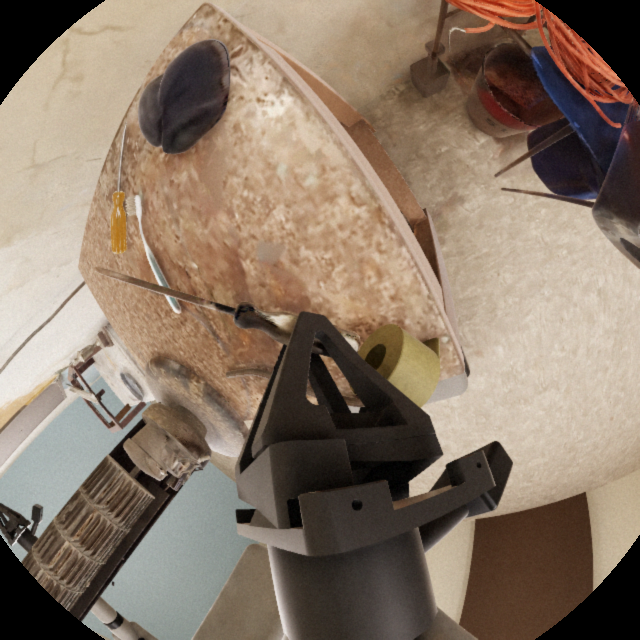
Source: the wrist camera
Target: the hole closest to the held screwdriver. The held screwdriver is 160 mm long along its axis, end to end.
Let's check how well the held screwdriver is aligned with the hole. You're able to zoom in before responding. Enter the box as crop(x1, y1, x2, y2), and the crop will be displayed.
crop(220, 200, 410, 390)
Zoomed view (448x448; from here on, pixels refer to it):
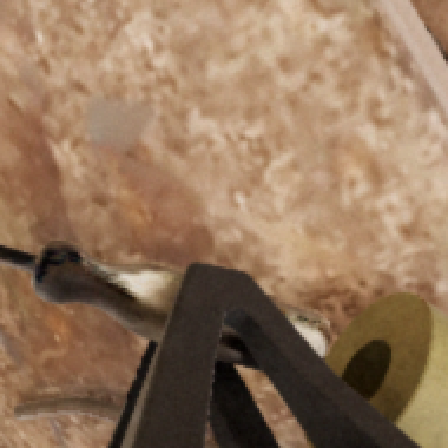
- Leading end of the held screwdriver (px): x=320, y=348
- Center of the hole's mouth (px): x=363, y=374
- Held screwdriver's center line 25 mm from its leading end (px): x=224, y=321
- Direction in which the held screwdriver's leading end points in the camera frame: [0.93, 0.28, 0.25]
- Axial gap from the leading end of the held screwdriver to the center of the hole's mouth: 11 mm
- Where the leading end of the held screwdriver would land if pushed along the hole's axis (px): x=355, y=369
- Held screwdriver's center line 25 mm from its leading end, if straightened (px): x=235, y=297

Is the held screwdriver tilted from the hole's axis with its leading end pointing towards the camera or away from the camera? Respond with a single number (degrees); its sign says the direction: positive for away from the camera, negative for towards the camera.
-1

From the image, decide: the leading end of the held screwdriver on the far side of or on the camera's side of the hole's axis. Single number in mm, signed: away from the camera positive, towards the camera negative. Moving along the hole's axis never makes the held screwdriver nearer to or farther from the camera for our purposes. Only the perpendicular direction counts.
4

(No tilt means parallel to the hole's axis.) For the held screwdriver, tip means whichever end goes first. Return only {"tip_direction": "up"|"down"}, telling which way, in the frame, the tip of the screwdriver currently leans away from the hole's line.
{"tip_direction": "up"}

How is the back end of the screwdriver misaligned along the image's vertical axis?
Tilted down
